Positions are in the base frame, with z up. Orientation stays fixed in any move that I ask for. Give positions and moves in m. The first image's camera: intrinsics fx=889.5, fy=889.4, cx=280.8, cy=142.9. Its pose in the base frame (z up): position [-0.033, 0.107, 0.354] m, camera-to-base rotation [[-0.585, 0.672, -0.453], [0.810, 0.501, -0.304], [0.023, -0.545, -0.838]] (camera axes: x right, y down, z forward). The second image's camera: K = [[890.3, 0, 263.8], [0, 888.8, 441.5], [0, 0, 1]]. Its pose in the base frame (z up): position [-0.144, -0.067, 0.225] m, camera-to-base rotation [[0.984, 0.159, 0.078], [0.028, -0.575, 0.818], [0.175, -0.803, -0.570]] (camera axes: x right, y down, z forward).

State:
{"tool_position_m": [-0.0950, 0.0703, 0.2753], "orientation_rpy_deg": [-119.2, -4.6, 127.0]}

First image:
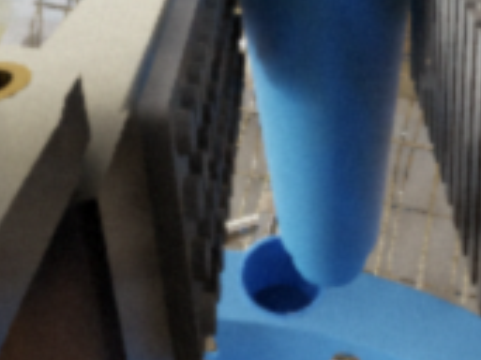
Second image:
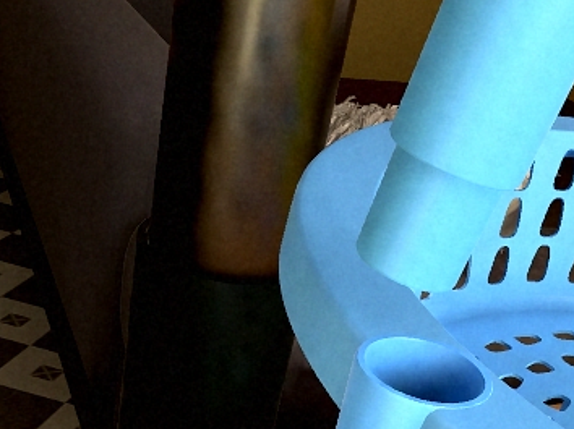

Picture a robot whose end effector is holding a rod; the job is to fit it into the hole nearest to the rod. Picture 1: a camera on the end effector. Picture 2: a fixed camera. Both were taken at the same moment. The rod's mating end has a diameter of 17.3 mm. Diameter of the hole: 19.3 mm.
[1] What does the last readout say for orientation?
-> [-119.2, -4.6, 127.0]
